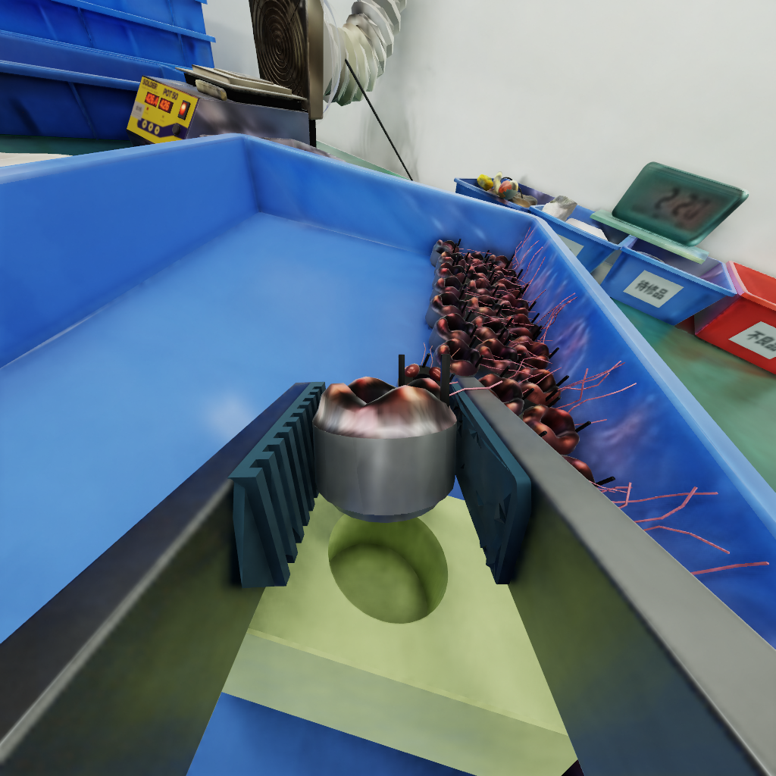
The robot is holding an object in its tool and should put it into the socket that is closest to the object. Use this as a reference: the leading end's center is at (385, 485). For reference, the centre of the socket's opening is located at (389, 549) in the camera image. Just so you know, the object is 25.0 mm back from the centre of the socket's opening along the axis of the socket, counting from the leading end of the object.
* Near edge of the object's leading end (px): (367, 522)
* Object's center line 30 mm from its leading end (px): (384, 373)
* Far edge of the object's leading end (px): (397, 461)
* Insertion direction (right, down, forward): [-0.25, 0.92, 0.30]
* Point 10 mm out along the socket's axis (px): (397, 525)
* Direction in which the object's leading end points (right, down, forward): [0.01, 0.99, 0.14]
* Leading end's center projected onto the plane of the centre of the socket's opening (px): (364, 552)

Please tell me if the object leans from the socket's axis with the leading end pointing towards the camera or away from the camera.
Towards

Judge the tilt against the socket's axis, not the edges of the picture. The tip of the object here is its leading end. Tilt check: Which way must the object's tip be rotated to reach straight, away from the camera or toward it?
The tip must be rotated 6° away from the camera.

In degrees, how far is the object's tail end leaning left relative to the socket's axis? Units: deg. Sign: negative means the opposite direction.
+17

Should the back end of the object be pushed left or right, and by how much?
Right, 17°

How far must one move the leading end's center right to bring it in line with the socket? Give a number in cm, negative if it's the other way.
+0.67

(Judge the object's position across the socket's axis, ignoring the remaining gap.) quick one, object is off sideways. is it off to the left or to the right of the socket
to the left

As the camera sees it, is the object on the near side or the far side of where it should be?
the near side

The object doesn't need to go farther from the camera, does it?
Yes, it does.
